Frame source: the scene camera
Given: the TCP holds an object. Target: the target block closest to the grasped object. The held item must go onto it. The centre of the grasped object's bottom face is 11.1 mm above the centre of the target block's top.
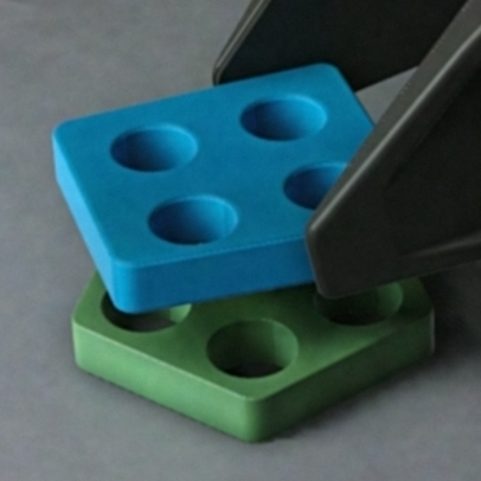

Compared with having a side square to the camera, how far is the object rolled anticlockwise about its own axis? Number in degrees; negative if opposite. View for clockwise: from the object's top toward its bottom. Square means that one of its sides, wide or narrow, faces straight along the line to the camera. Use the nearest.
15
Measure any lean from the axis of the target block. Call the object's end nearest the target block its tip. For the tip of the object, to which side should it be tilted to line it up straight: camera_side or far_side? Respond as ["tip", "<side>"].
["tip", "far_side"]
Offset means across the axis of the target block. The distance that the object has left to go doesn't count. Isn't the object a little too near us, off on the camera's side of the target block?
No
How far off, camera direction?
1.2 mm too far from the camera.
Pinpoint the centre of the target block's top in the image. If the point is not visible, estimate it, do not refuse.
[252, 278]
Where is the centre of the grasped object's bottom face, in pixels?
[235, 214]
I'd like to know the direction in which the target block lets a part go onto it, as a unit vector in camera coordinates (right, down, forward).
[0.04, 0.78, 0.62]
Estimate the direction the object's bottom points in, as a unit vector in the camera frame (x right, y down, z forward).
[0.04, 0.82, 0.56]
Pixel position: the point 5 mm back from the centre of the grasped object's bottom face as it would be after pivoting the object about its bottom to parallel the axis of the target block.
[233, 187]
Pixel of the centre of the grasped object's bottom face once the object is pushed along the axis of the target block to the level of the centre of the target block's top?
[238, 274]
